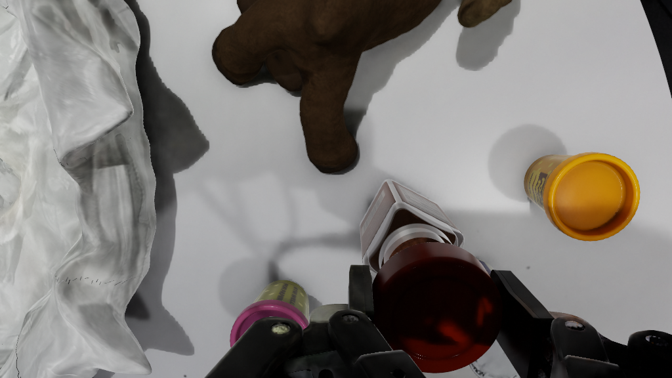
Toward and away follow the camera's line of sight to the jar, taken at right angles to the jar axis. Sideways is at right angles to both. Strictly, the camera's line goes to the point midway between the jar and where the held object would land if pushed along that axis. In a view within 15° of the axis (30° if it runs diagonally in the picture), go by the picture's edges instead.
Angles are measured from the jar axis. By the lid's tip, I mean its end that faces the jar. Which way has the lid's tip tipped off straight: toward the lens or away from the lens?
Toward the lens, by 5°.

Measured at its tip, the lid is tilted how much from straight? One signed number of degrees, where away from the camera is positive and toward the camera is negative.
-5°

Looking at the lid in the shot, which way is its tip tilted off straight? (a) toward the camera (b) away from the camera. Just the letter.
a

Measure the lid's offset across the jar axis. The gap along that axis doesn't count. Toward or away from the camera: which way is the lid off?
Toward the camera

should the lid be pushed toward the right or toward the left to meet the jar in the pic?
toward the right

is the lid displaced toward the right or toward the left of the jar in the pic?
toward the left
